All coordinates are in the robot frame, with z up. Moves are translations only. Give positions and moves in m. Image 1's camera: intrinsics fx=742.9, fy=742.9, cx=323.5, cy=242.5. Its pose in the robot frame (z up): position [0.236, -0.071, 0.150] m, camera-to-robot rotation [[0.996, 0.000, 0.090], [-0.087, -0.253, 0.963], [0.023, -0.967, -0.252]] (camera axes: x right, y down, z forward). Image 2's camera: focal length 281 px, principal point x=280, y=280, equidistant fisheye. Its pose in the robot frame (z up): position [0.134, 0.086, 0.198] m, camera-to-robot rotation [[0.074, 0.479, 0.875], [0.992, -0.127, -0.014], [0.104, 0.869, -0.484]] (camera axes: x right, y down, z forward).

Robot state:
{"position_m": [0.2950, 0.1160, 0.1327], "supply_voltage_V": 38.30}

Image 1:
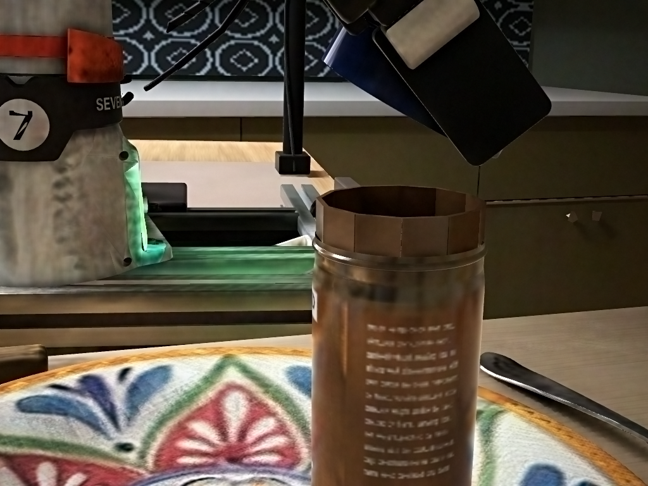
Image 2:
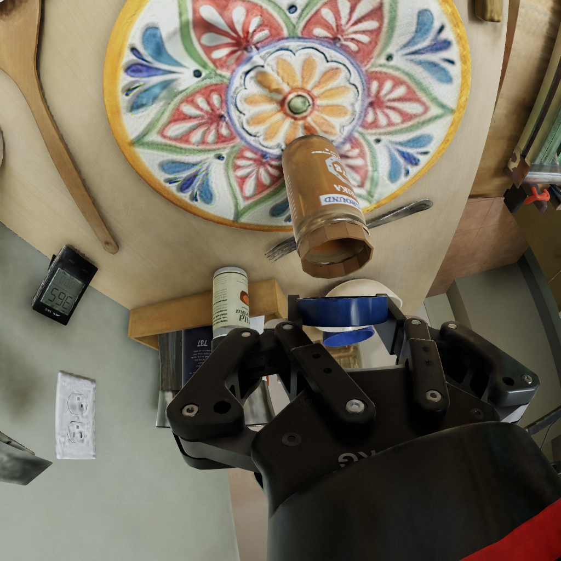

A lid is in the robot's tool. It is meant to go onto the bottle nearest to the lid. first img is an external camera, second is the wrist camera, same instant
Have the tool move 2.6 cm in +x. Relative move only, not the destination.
[0.0260, 0.0000, 0.0000]

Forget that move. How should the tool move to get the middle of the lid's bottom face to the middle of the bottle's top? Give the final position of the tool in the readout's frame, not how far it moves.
[0.2944, 0.1184, 0.1088]

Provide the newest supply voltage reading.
38.30 V
